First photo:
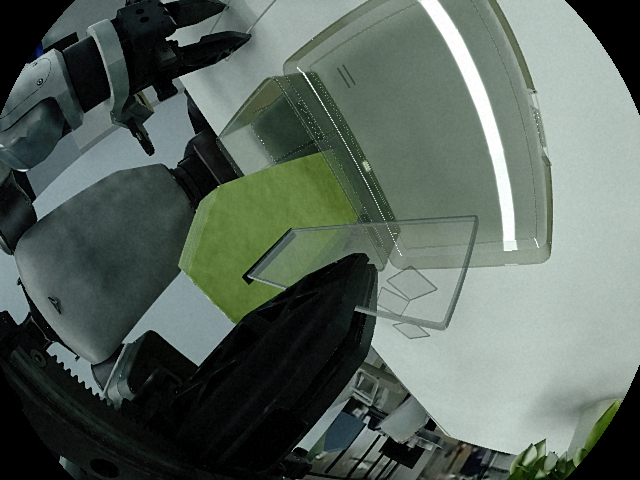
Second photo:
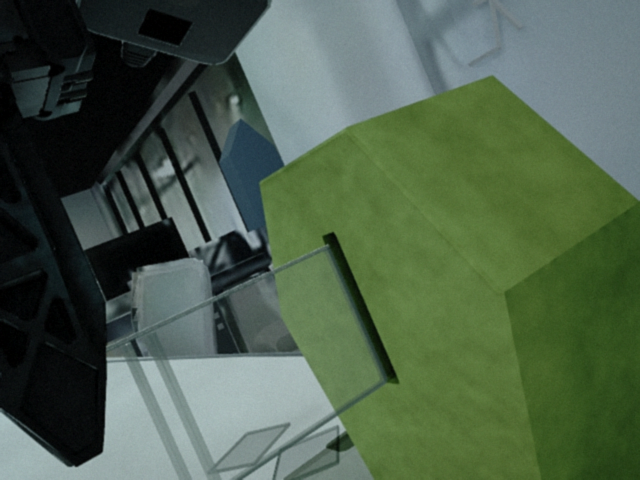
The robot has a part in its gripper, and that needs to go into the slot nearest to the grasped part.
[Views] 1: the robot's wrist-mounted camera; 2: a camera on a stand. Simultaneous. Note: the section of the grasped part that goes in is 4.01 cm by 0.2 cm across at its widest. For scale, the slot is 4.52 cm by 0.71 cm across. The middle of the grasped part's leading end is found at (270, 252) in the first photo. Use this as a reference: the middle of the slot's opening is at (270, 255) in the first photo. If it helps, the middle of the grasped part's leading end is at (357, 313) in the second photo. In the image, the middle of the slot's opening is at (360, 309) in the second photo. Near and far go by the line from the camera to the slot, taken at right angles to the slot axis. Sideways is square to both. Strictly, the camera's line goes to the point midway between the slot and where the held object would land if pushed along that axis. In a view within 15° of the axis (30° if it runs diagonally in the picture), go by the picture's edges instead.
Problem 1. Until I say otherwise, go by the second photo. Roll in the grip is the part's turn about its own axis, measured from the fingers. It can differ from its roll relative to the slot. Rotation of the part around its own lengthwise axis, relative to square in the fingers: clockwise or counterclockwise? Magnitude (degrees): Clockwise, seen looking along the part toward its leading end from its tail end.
counterclockwise, 1°

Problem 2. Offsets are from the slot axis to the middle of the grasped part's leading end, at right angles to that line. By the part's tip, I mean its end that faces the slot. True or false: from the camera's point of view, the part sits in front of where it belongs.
True

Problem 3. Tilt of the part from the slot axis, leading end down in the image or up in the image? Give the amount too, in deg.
down, 1°

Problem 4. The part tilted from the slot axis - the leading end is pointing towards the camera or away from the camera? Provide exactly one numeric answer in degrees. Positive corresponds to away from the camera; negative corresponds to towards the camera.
1

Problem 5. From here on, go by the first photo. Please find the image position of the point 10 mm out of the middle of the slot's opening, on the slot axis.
(278, 255)

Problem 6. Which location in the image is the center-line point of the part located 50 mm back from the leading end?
(324, 256)

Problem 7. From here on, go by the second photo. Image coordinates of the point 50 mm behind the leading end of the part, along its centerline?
(190, 406)

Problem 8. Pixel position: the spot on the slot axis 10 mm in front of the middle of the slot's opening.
(332, 325)

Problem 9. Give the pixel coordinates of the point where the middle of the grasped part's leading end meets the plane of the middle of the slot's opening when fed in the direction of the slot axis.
(365, 308)

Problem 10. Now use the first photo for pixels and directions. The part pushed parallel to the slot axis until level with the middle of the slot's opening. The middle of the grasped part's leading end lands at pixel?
(268, 252)
